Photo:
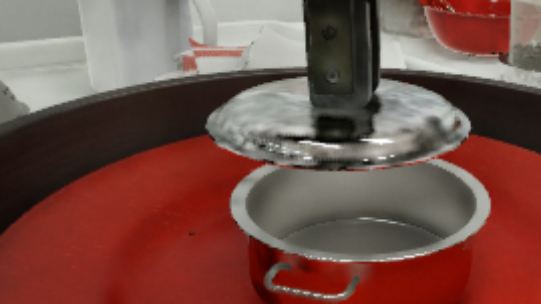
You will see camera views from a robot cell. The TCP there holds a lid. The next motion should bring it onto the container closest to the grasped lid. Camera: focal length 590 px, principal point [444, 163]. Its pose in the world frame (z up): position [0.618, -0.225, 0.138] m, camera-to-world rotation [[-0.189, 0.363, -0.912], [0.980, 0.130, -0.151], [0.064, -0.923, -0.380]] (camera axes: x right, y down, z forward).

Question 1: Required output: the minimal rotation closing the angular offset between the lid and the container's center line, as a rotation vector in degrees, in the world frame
[0, 0, 0]
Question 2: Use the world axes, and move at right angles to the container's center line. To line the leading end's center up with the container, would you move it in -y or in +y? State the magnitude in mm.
9 mm +y
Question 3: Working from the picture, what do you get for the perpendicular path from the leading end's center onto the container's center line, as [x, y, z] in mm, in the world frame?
[0.5, 8.8, 0.0]
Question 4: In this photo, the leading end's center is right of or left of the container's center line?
left
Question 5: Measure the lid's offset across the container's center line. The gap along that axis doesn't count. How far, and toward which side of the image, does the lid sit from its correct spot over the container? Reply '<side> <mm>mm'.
left 8mm
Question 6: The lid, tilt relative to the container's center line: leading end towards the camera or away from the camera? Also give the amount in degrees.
0°
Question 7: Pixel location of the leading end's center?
[343, 120]
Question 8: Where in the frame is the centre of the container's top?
[364, 193]
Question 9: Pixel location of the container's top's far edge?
[362, 146]
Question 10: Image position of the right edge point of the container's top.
[488, 192]
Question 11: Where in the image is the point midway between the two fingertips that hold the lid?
[347, 96]
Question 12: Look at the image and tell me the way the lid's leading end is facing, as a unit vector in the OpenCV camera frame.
[-0.06, 0.92, 0.38]
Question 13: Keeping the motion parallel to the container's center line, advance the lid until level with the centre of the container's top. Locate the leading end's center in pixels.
[343, 189]
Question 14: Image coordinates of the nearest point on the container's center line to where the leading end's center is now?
[365, 124]
